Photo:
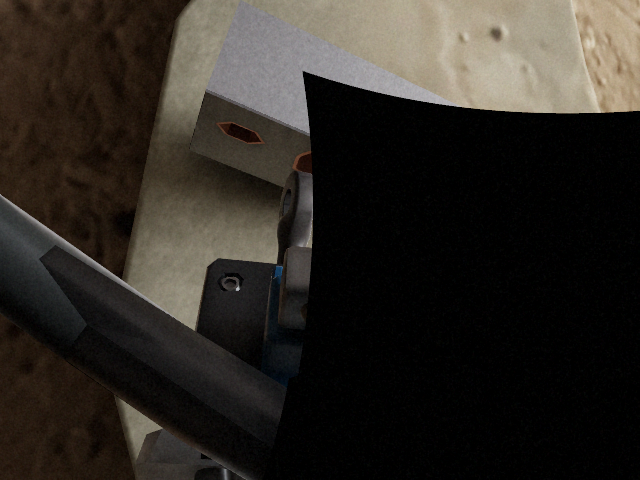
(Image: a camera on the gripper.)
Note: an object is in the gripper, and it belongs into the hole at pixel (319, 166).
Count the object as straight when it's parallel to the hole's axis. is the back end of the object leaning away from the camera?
yes
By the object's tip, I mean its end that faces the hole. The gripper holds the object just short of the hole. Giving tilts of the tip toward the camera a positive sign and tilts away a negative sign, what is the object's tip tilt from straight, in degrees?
+4°
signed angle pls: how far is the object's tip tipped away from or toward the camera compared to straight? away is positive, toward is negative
-4°
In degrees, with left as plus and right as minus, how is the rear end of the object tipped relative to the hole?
-12°
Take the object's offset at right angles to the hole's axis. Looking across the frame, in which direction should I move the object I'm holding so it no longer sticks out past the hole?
To the right.
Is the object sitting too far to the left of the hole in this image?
Yes
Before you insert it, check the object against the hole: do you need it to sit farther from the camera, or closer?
Farther
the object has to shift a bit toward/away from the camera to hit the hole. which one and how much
away, 9.5 mm
